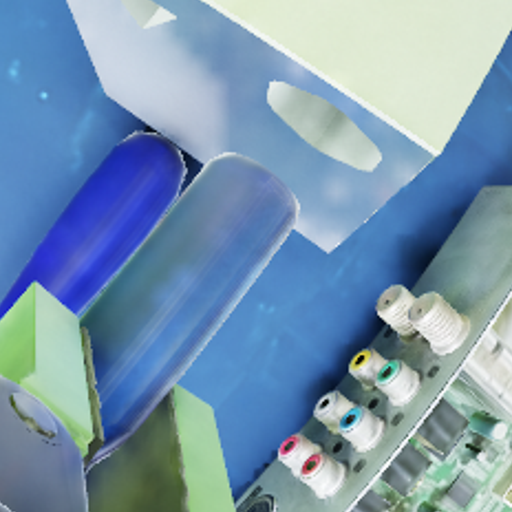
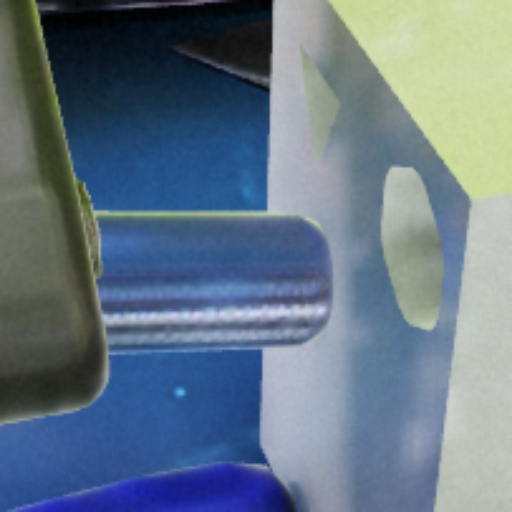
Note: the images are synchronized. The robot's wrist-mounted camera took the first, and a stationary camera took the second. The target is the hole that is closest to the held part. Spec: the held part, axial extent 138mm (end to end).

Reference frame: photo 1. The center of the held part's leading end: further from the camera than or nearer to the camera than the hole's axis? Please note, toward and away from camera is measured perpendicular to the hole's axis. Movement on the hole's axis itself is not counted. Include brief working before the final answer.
Photo 1: leading end at (263, 180), hole at (322, 127)
Photo 2: leading end at (318, 279), hole at (411, 248)
Let g be the gap along the axis, d the offset away from photo 1's camera, and s the offset to the right in photo 1
s ≈ -2.5 mm
In photo 1 it looks 10.9 mm out along the axis: 0.95 g + 0.32 d = 10.9
In photo 2 it looks 2.1 mm across the axis (down is positive): 0.77 d + 0.64 s = 2.1
Solving: g = 9.9 mm, d = 4.8 mm
=> further
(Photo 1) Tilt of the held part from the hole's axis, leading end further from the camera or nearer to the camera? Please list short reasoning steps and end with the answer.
If it were straight, the held part would be seen about 77° from end-on
It's seen about 69° from end-on
Its rear end leans 77 - 69 = 8° nearer to the camera, so its leading end points further from the camera
=> further
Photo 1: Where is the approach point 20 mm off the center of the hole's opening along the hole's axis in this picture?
(238, 244)
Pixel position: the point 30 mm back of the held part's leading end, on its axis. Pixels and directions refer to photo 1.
(131, 348)
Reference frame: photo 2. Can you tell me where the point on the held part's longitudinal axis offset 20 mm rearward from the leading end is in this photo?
(146, 281)
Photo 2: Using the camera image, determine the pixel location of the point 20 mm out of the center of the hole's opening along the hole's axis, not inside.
(240, 271)
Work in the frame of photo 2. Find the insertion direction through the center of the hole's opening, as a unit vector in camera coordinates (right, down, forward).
[0.90, -0.18, 0.39]
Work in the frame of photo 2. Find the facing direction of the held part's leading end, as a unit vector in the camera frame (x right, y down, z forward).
[0.87, -0.07, 0.48]
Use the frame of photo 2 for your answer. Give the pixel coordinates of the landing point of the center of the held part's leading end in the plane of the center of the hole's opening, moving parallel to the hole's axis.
(399, 267)
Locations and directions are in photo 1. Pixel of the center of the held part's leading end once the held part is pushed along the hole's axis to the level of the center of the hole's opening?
(302, 126)
